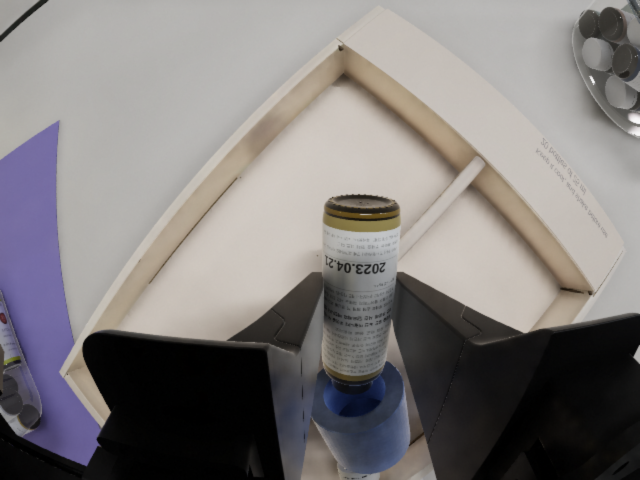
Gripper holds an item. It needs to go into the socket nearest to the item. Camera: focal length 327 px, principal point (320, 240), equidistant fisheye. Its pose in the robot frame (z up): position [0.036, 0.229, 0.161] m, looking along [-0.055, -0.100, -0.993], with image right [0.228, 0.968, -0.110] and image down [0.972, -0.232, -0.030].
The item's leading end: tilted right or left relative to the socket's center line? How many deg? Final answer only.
16° left
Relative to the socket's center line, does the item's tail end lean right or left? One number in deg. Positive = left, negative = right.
-16
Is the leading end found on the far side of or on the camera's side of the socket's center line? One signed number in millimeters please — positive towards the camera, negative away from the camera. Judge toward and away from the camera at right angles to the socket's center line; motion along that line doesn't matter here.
-2.6
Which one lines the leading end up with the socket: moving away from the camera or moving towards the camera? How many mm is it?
2.6 mm towards
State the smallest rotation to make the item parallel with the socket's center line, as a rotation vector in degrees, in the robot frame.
[7, 8, 13]
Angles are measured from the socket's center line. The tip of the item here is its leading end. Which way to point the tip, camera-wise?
Away from the camera.
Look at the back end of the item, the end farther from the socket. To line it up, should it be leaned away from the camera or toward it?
Toward it
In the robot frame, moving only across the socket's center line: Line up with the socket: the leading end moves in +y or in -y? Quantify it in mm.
0.2 mm -y
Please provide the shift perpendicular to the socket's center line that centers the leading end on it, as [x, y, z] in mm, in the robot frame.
[1.3, -0.2, 2.3]
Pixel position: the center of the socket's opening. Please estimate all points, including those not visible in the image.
(354, 390)
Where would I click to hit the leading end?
(352, 380)
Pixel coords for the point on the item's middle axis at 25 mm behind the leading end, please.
(355, 328)
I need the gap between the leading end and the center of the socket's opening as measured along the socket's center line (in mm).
3.6
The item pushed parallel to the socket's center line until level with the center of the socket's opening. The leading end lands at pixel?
(353, 385)
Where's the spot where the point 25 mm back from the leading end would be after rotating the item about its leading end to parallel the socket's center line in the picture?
(338, 337)
